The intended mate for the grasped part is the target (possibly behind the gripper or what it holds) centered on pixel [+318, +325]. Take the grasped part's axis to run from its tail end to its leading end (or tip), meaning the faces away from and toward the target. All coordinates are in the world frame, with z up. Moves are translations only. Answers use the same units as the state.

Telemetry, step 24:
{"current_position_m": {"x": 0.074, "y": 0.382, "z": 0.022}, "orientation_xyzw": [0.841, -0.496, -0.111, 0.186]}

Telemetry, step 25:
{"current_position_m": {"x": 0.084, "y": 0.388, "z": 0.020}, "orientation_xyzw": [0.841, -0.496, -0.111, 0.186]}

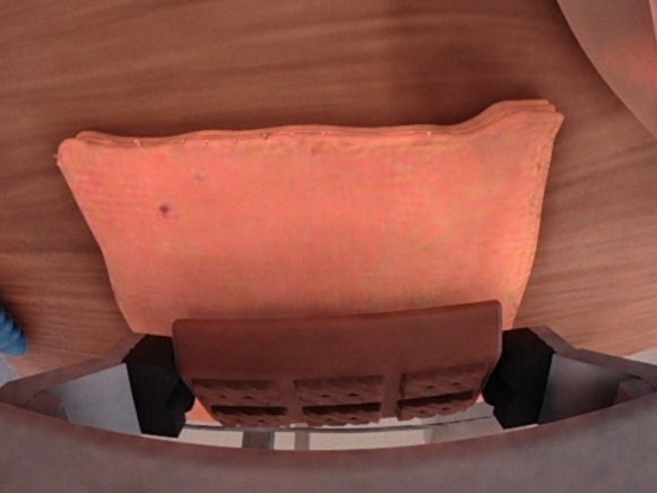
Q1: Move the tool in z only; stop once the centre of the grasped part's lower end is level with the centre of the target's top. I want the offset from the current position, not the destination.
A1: {"x": 0.000, "y": 0.000, "z": -0.010}

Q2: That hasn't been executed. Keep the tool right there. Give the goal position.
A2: {"x": 0.084, "y": 0.388, "z": 0.020}

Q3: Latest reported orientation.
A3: [0.841, -0.496, -0.111, 0.186]
